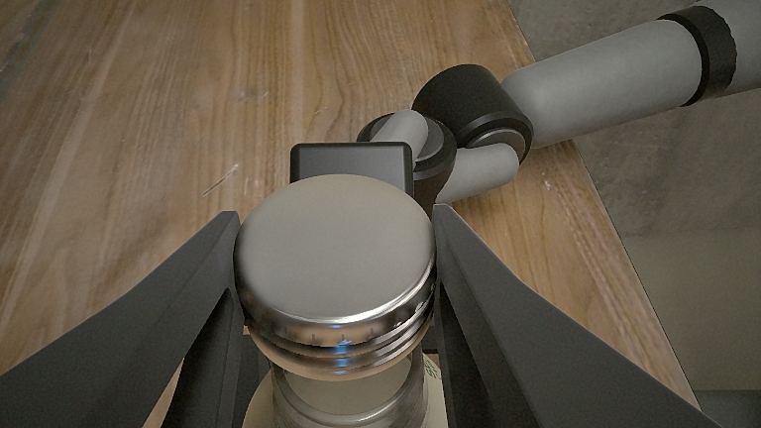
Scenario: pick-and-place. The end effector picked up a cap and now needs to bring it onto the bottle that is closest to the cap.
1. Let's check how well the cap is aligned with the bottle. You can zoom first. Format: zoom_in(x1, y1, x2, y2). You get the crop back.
zoom_in(180, 118, 490, 428)
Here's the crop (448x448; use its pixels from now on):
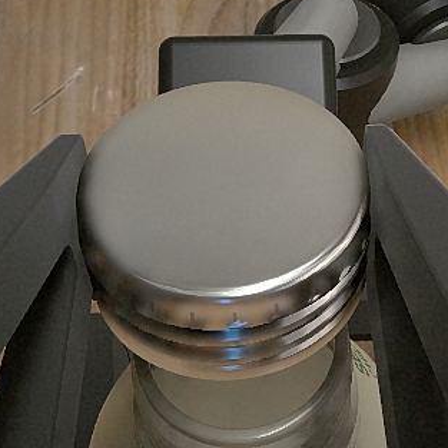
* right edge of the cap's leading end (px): (365, 241)
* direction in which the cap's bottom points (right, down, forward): [0.00, 0.70, 0.71]

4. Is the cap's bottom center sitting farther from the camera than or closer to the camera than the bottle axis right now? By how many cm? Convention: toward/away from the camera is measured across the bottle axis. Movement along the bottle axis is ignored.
farther, 0.38 cm
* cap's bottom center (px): (230, 254)
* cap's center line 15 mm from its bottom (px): (224, 184)
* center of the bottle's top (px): (241, 334)
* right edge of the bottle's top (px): (348, 322)

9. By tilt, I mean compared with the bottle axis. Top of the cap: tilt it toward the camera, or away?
Toward

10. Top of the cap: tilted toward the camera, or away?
Away
